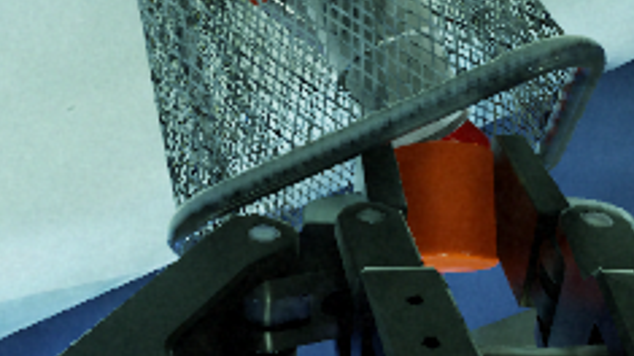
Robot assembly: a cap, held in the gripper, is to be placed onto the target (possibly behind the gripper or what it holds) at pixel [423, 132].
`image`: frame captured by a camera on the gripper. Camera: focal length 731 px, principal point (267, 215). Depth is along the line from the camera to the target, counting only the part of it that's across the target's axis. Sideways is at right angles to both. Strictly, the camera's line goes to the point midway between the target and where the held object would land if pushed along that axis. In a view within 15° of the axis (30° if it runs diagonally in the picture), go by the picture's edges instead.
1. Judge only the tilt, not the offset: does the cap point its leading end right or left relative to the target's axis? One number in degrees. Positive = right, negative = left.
22

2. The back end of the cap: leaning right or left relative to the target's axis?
Left

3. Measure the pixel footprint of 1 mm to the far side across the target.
1.3

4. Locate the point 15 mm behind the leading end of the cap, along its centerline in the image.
(436, 221)

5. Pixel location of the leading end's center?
(434, 158)

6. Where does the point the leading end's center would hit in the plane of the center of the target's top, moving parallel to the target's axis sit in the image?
(423, 135)

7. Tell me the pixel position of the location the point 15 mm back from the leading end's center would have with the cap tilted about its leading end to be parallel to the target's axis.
(461, 216)

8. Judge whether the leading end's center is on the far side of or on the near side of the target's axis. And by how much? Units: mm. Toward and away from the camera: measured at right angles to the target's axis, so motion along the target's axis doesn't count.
Far side, 2.0 mm

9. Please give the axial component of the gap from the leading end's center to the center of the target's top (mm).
6.2 mm

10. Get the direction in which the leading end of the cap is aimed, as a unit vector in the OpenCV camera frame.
[0.02, -0.98, 0.21]

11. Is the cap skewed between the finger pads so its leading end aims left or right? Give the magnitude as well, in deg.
0 degrees
